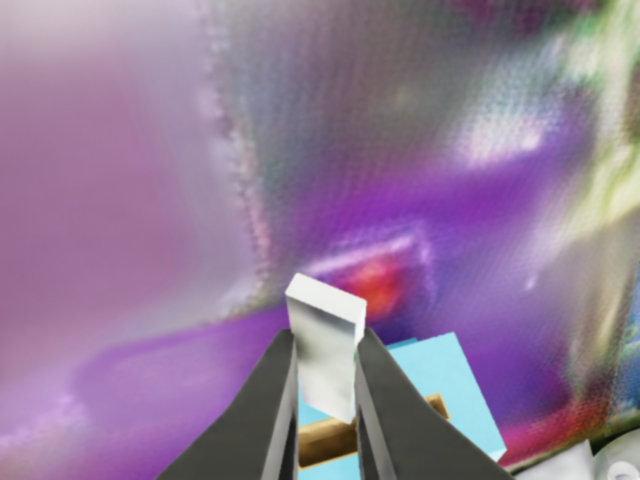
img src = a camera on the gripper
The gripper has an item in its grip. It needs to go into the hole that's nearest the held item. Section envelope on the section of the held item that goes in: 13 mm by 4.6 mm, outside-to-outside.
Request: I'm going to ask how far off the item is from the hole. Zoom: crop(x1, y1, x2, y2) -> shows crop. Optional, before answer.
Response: crop(210, 240, 450, 480)
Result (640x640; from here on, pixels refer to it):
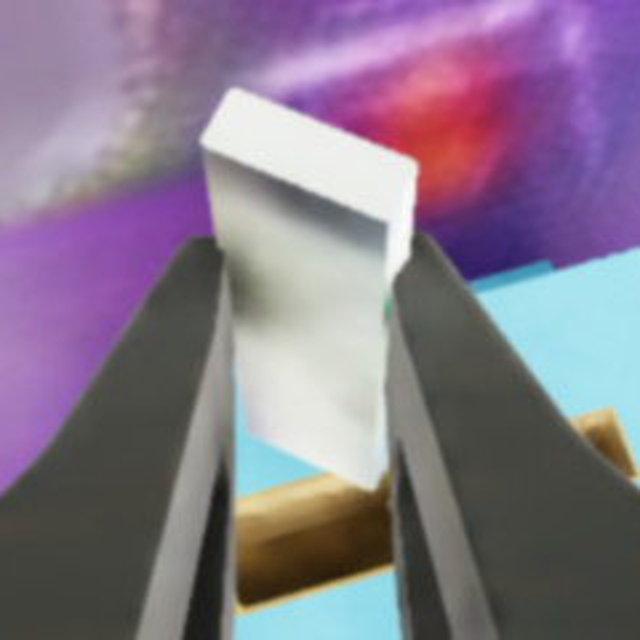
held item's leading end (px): (318, 439)
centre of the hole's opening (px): (316, 532)
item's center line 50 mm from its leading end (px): (311, 189)
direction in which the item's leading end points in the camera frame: [0.02, 0.56, 0.83]
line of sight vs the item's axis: 18 degrees

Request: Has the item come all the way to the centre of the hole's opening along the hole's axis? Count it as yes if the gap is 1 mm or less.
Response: no
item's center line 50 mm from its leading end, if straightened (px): (299, 179)
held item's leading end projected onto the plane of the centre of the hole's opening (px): (322, 498)

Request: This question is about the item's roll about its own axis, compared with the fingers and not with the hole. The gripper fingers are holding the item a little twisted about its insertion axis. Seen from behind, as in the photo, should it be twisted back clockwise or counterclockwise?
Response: Counterclockwise

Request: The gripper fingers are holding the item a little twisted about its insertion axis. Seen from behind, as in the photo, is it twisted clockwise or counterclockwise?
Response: Clockwise

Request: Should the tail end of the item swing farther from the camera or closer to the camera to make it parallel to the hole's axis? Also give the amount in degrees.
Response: farther, 1 degree

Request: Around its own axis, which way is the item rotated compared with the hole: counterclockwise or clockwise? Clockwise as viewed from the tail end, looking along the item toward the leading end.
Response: clockwise

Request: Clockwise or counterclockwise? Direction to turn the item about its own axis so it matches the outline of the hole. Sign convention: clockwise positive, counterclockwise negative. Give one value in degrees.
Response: -41

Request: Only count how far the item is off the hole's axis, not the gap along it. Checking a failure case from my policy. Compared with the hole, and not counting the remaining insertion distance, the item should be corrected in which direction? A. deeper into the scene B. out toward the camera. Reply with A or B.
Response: B

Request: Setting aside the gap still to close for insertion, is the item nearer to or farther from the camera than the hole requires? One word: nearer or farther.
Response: farther

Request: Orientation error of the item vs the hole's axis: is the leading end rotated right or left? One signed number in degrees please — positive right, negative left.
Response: -1
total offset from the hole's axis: 0.0034 m
